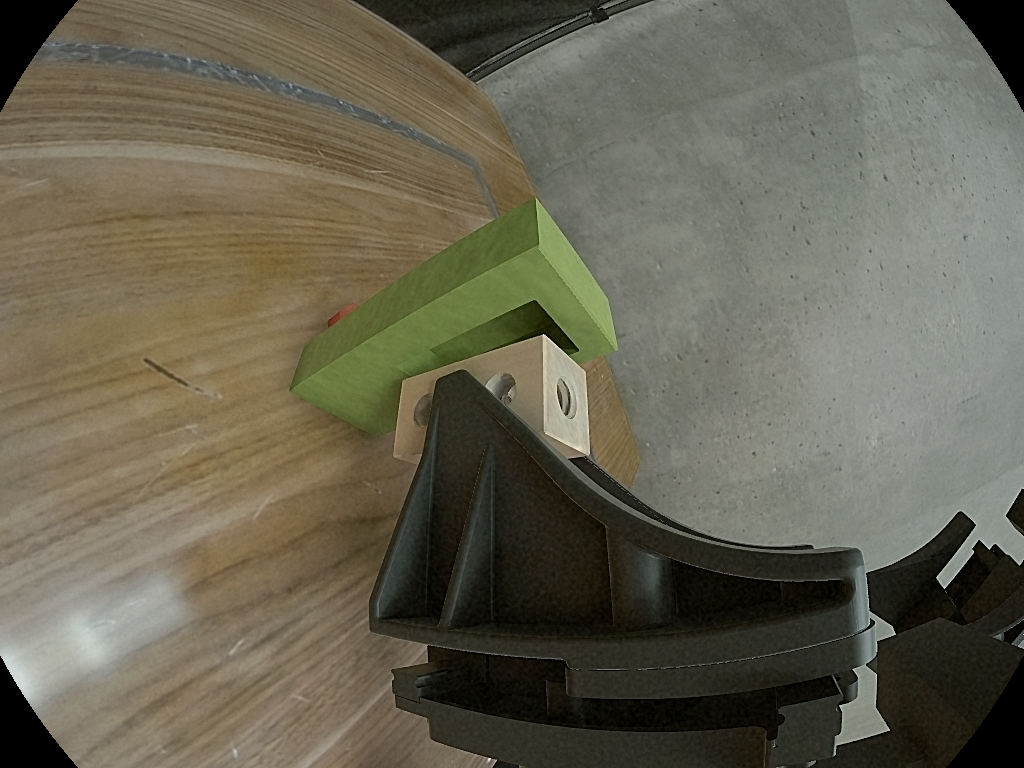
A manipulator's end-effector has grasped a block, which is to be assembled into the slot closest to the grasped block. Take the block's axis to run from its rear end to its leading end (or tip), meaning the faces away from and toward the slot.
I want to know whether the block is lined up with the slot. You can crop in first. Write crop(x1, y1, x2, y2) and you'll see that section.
crop(350, 200, 700, 550)
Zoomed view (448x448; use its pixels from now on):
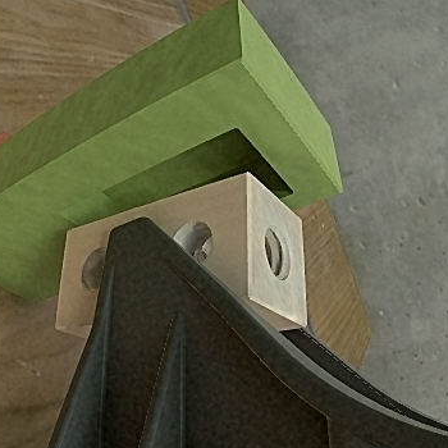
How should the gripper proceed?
Tilt the block's rear end 9° toward the camera, pivoting on its leading end. Shift the block 2.4 mm left. Then push it straight in.
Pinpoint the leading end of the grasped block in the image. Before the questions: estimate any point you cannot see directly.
[179, 224]
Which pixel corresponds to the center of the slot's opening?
[171, 202]
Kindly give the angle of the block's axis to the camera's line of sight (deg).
64
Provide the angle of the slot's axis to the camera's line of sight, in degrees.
54
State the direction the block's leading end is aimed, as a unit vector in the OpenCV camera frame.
[0.02, -0.91, 0.41]
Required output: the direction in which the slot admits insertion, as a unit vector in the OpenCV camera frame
[0.00, -0.84, 0.54]
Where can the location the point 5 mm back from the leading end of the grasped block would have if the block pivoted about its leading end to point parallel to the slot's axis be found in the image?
[178, 239]
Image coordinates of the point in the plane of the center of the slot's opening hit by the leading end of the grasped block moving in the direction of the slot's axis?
[179, 202]
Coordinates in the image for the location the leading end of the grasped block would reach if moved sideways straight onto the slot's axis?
[170, 224]
